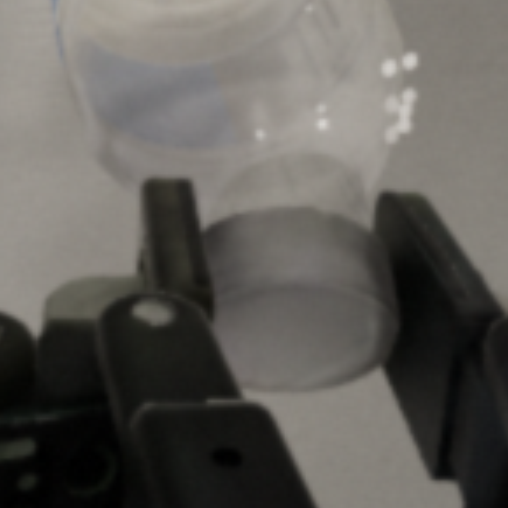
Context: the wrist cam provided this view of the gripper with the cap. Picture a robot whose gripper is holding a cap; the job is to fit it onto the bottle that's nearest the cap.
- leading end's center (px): (281, 265)
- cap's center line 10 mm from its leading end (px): (288, 329)
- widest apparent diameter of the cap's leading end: 212 px
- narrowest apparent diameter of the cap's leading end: 118 px
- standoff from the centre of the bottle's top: 5.3 mm
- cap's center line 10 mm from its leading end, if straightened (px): (299, 318)
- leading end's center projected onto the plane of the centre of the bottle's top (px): (272, 239)
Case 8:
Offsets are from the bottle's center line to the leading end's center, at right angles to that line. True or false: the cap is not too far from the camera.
True
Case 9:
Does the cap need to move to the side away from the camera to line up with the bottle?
Yes
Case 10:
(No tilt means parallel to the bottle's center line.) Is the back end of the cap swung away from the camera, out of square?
Yes
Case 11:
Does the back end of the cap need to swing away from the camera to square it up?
No
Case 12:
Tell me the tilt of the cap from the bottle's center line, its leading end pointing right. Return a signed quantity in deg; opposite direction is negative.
11
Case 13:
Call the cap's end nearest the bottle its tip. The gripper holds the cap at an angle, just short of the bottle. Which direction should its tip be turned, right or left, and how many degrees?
Left, 11 degrees
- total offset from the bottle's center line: 6.2 mm
